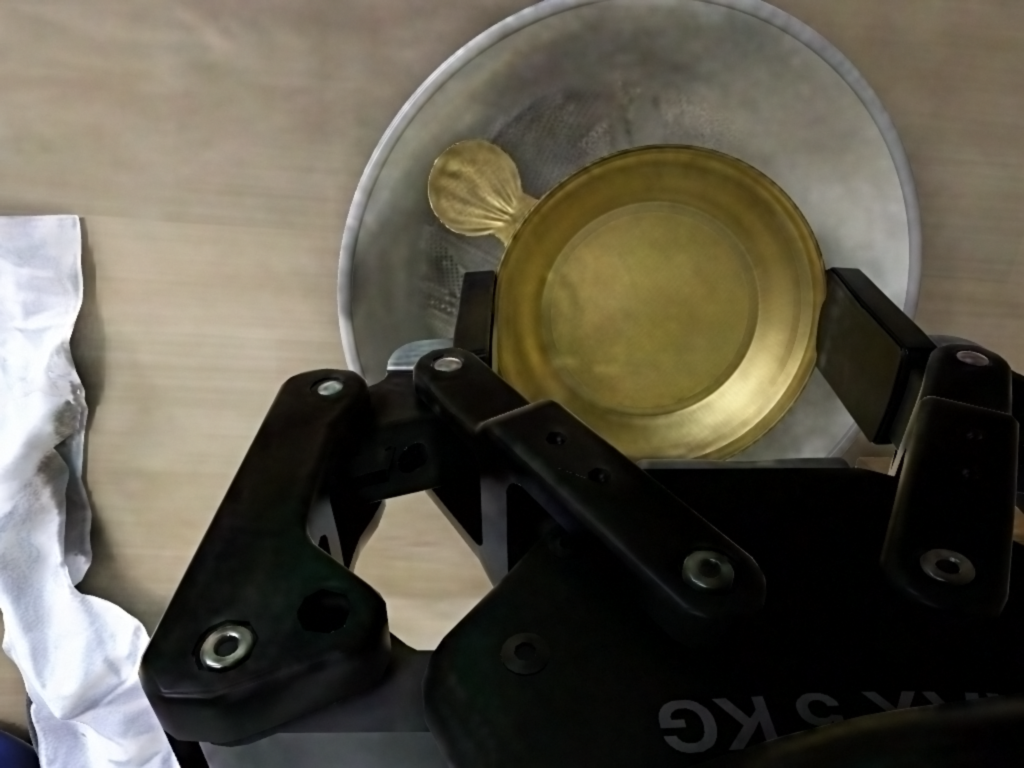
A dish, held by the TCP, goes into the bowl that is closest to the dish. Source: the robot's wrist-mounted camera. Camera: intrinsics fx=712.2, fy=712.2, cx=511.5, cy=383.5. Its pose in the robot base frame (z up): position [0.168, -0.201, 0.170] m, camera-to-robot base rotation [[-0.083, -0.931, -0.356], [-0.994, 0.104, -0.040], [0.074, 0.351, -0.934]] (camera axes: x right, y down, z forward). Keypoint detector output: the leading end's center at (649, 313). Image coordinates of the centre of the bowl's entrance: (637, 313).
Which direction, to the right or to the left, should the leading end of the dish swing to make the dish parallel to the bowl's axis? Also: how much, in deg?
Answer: Left, 4.1°
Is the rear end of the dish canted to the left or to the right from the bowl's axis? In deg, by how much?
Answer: Left, 4.1°
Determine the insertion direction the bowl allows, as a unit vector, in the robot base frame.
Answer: [0.00, 0.00, -1.00]
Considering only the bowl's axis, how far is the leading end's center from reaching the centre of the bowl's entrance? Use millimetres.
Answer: 5.7 mm
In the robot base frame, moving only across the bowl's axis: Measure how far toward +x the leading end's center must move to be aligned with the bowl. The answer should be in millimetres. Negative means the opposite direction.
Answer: -1.5
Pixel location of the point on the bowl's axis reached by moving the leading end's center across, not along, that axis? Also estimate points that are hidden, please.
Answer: (643, 319)
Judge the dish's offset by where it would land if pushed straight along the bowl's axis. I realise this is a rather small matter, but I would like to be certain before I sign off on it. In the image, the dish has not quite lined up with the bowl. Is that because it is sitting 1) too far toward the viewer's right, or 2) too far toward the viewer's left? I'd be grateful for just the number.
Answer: 1
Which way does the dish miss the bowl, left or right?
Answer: right
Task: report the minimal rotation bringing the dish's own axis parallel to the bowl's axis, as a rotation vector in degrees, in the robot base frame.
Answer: [4, -4, 0]
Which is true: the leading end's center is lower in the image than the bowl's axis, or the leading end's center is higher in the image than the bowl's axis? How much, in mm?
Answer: Higher, 1.6 mm
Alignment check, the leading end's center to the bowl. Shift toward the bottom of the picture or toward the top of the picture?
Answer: Down
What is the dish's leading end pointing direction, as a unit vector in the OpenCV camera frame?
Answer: [0.00, -0.29, 0.96]
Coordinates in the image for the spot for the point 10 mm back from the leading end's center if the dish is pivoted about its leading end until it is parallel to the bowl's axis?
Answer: (660, 324)
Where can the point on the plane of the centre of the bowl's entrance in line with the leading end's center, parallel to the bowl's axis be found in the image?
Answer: (643, 307)
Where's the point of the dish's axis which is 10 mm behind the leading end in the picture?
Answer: (657, 321)
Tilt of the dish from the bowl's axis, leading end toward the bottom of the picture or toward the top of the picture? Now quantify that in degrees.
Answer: Down, 3.8°
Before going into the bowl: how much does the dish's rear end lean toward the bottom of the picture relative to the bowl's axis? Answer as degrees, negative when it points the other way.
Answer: -3.8
